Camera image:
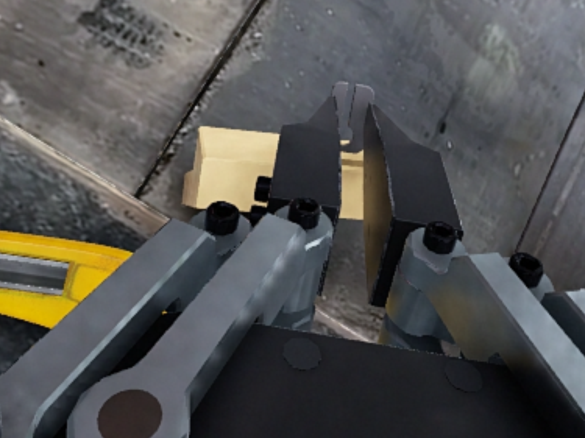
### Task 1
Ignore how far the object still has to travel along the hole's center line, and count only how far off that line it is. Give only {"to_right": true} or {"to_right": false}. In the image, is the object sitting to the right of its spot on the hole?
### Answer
{"to_right": false}

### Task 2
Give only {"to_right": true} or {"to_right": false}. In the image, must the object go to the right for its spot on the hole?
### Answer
{"to_right": true}

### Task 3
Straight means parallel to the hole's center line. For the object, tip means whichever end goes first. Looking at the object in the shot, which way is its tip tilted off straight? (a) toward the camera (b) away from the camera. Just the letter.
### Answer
b

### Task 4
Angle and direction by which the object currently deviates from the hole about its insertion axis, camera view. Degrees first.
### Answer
12° clockwise

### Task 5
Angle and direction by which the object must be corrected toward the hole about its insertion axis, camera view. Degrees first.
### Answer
12° counterclockwise

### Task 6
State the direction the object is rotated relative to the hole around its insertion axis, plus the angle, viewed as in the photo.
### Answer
clockwise, 12°
